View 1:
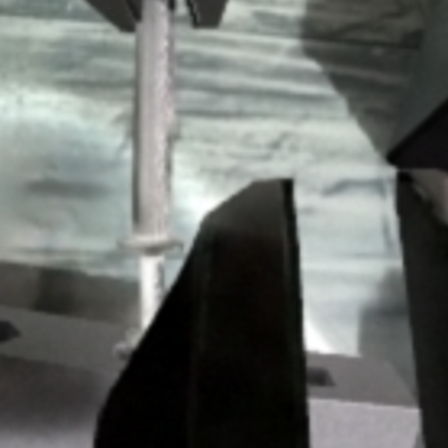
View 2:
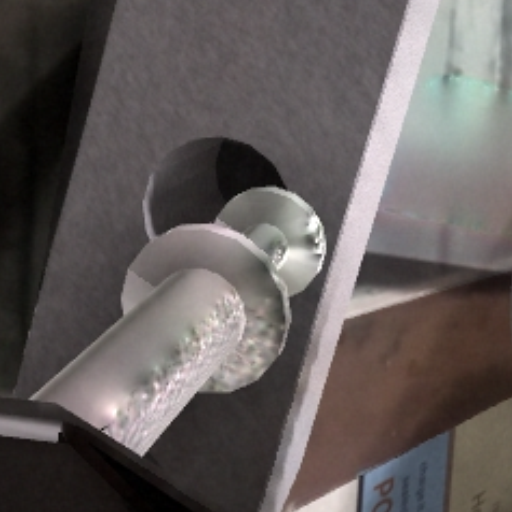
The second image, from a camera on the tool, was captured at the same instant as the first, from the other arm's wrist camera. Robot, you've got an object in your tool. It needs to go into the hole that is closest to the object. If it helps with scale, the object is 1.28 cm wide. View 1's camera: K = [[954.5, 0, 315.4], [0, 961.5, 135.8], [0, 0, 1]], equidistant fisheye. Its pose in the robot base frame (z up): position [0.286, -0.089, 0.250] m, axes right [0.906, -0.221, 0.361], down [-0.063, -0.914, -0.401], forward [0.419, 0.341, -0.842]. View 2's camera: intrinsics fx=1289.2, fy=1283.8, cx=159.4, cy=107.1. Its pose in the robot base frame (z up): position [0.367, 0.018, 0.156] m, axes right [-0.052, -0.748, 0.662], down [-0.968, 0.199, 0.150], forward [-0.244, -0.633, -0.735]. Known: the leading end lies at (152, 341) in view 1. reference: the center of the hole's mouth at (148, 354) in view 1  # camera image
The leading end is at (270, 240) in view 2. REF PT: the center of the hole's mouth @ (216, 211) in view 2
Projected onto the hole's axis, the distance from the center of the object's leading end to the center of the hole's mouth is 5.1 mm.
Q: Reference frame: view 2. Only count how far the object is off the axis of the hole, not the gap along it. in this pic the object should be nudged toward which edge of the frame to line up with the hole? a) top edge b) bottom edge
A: a
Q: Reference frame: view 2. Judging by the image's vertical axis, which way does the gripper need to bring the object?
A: Up
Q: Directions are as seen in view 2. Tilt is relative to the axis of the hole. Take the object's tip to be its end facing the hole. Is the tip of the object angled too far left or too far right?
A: Too far right
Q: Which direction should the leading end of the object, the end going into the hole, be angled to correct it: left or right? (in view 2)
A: left
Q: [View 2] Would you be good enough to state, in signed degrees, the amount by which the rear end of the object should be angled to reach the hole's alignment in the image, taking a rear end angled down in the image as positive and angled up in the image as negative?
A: -7°
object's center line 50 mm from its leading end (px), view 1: (154, 64)
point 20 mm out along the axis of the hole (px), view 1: (164, 254)
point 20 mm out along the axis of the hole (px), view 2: (162, 249)
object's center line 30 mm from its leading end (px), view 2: (146, 367)
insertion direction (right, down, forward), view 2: [0.25, -0.07, 0.97]
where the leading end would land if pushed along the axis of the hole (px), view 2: (279, 231)
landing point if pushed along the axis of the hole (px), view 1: (148, 366)
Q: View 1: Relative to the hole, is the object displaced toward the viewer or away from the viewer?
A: Toward the viewer
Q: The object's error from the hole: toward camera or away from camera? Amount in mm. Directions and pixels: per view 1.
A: Toward camera, 6.2 mm.
